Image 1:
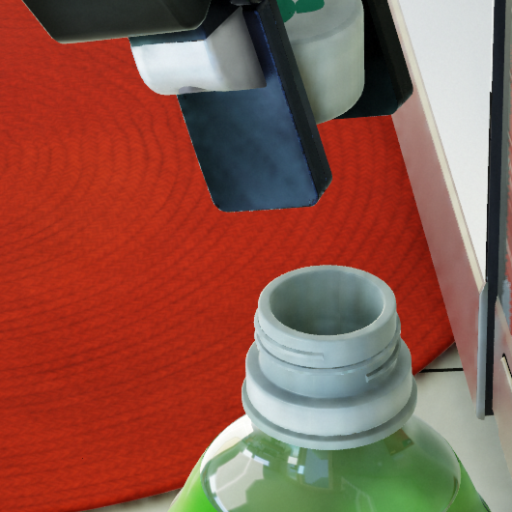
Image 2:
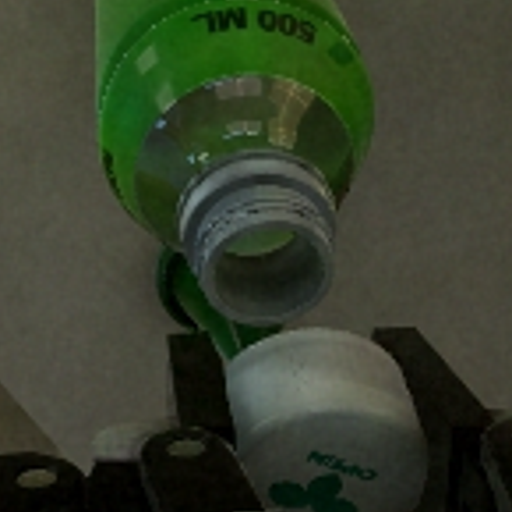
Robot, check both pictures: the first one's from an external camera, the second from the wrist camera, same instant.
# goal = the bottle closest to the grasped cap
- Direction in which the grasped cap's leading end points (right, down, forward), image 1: [0.04, 0.84, 0.55]
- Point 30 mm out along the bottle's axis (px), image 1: (326, 161)
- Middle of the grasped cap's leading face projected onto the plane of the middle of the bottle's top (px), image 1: (282, 293)
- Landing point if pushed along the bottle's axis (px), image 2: (265, 239)
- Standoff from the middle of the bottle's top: 43.2 mm
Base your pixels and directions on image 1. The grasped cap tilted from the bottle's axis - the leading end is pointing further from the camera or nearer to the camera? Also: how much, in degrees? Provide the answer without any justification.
0°
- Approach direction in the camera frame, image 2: [0.02, -0.59, 0.80]
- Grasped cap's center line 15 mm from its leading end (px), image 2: (322, 473)
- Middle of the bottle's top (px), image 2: (268, 276)
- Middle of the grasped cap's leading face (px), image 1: (279, 89)
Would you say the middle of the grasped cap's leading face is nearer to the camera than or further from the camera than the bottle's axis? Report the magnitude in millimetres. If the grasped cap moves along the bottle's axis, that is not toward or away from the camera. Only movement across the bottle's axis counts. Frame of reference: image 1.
Further, 2.8 mm
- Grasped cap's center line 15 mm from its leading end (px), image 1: (278, 14)
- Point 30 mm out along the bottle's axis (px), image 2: (293, 382)
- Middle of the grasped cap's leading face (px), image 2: (304, 400)
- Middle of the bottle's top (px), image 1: (327, 302)
